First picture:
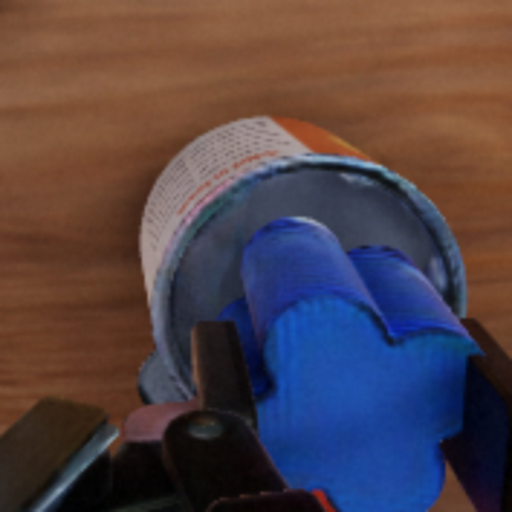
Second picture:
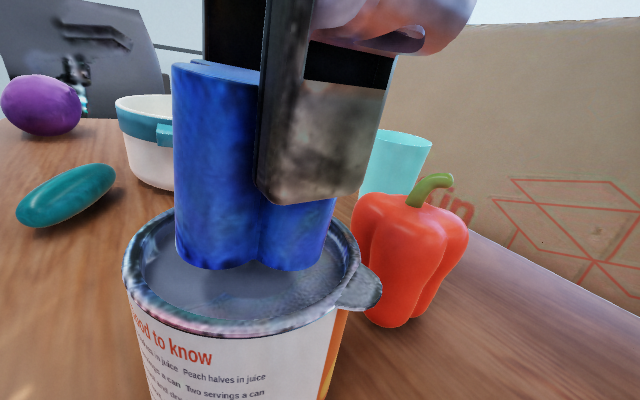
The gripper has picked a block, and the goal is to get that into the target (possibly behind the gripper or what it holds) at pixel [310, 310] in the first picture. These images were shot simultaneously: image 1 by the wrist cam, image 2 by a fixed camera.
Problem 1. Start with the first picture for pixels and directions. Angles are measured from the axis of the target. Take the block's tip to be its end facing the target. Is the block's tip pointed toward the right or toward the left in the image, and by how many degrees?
Toward the right, 4°

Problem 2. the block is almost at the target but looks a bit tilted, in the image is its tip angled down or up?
its tip is angled up.

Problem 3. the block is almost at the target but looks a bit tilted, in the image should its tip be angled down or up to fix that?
its tip should be angled down.

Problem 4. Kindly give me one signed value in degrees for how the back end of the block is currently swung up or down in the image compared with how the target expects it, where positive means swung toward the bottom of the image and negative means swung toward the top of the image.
+3°
